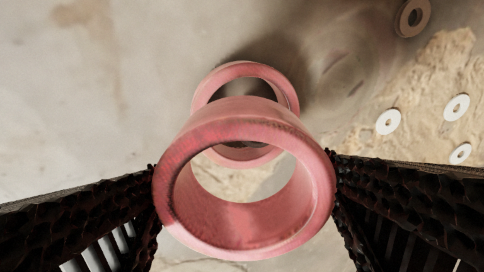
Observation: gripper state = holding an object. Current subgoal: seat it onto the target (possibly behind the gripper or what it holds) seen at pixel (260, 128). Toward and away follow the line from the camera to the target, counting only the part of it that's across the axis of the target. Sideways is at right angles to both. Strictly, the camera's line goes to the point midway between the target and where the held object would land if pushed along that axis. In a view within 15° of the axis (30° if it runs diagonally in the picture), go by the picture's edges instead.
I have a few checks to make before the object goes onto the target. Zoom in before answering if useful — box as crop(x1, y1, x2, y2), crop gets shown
crop(140, 50, 330, 240)
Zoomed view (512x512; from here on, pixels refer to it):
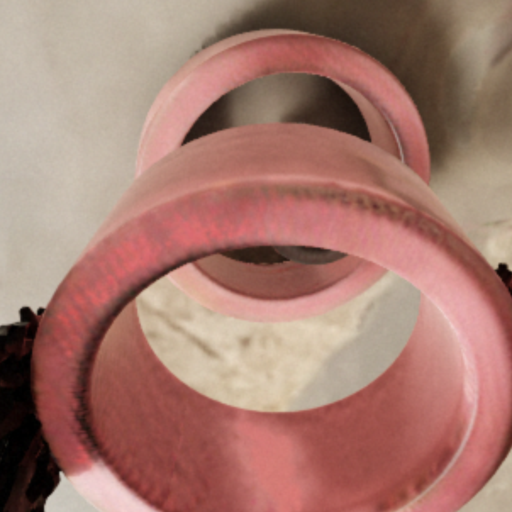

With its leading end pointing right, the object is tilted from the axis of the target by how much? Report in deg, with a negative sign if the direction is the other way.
11

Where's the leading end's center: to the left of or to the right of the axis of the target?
left

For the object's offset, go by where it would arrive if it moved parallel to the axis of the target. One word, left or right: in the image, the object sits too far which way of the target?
left

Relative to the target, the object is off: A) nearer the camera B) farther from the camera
B

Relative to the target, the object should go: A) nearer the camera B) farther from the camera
A
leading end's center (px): [278, 303]
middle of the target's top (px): [323, 210]
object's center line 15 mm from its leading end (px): [279, 353]
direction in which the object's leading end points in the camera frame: [-0.01, -0.43, 0.90]
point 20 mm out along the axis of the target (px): [352, 248]
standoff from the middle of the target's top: 21 mm
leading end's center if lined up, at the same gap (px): [355, 251]
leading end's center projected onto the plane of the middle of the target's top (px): [258, 254]
